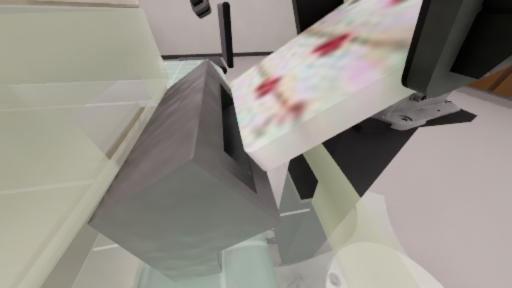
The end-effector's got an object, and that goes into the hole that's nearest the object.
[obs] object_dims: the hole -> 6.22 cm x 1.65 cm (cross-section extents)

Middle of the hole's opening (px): [232, 118]
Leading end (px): [241, 118]
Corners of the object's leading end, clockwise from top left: [228, 84], [240, 100], [263, 173], [244, 154]
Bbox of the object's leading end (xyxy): [228, 84, 263, 173]
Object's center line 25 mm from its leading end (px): [291, 86]
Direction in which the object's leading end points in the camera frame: [-0.85, 0.50, 0.19]
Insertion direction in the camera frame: [-0.85, 0.49, 0.21]
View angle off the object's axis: 80 degrees
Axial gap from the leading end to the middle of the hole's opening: 5.7 mm
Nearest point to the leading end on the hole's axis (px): [241, 112]
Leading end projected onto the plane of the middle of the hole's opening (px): [231, 124]
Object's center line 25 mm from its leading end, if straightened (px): [291, 86]
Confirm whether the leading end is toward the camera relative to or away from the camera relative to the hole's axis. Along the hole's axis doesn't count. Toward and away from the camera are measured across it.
Toward
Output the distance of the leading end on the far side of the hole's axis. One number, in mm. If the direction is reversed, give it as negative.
-7.4
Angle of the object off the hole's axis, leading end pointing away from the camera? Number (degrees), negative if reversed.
-1
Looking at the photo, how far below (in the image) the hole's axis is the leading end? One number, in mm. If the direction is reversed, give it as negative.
+2.4
